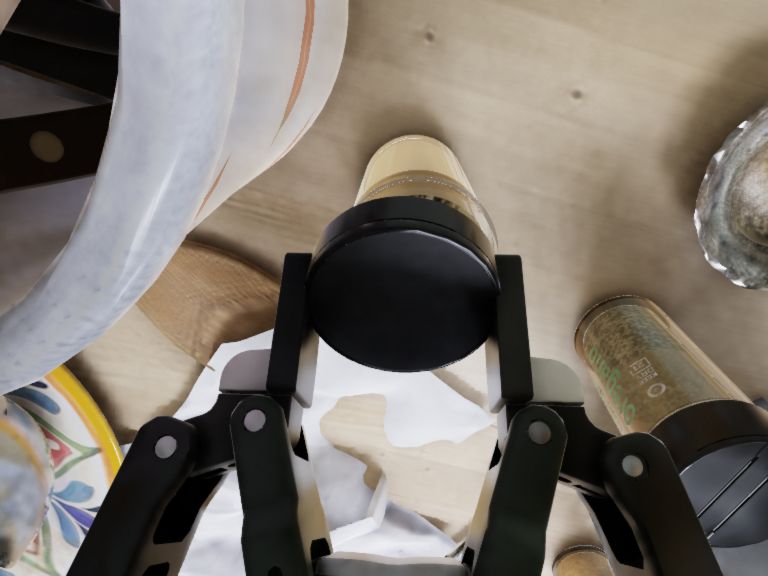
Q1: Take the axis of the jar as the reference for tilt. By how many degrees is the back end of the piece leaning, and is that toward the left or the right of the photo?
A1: 2°, toward the left.

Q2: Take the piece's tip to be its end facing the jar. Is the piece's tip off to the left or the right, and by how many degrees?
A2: The right, 2°

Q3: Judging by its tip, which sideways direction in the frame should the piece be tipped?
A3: Left

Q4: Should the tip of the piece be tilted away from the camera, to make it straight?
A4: Yes

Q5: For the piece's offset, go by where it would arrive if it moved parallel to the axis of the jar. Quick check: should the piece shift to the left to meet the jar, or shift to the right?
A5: It should shift to the right.

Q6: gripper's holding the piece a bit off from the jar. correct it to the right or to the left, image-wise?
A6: to the right

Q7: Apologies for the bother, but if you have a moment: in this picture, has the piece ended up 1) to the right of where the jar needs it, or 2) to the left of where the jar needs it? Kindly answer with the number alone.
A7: 2
